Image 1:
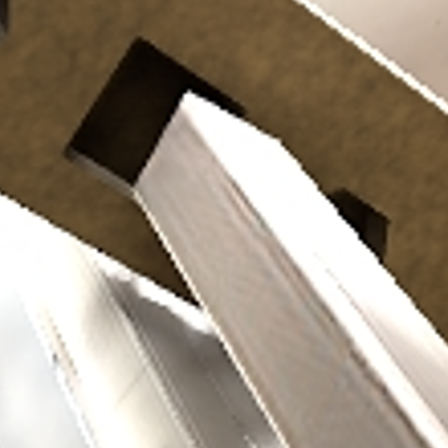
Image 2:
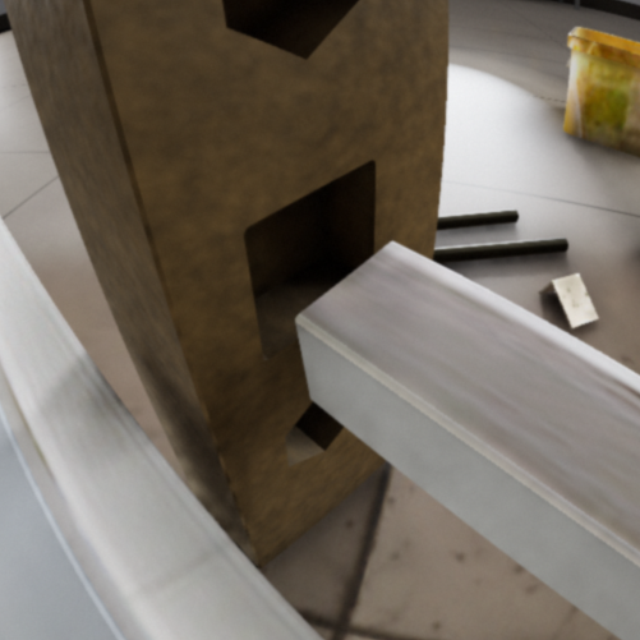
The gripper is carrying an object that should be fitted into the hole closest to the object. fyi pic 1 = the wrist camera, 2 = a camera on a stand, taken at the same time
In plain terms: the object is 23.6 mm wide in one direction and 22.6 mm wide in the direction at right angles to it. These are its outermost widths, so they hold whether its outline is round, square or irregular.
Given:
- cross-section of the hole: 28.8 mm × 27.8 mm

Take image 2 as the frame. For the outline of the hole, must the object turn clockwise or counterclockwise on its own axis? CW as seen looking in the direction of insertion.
Clockwise
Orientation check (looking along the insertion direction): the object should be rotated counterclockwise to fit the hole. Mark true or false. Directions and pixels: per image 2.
False
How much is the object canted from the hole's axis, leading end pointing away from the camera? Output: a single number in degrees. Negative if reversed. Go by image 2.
1
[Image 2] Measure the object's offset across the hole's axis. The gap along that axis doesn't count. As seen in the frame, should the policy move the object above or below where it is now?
Above
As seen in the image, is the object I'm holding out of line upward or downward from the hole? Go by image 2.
downward
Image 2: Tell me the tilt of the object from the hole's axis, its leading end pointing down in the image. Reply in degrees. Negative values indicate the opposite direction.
0
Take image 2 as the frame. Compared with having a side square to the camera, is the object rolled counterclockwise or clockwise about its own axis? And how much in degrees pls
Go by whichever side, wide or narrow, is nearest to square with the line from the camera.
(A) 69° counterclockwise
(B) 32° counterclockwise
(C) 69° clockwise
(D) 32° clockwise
D
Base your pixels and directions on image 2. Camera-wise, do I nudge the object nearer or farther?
nearer
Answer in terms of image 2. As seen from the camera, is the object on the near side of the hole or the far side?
far
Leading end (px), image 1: x=207, y=167
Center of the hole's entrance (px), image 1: x=156, y=132
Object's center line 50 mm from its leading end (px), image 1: x=270, y=256
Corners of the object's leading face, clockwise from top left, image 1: x=187, y=90, x=281, y=143, x=225, y=240, x=131, y=192
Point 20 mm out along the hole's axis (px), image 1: x=180, y=164
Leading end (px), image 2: x=352, y=323
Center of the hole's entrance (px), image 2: x=320, y=261
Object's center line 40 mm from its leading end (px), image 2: x=548, y=453
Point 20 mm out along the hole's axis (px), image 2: x=416, y=318
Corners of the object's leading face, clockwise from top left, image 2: x=294, y=317, x=394, y=238, x=394, y=327, x=310, y=401
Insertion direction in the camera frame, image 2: [-0.61, -0.44, 0.66]
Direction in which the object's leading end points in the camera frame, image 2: [-0.59, -0.42, 0.68]
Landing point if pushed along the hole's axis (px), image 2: x=324, y=305
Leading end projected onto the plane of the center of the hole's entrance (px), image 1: x=198, y=156
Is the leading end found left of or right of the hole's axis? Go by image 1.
Right
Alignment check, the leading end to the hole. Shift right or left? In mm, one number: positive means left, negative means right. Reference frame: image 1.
8
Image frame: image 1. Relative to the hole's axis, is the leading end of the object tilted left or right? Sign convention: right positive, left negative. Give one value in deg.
1
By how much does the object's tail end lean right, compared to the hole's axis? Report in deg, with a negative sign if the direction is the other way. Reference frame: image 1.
-1
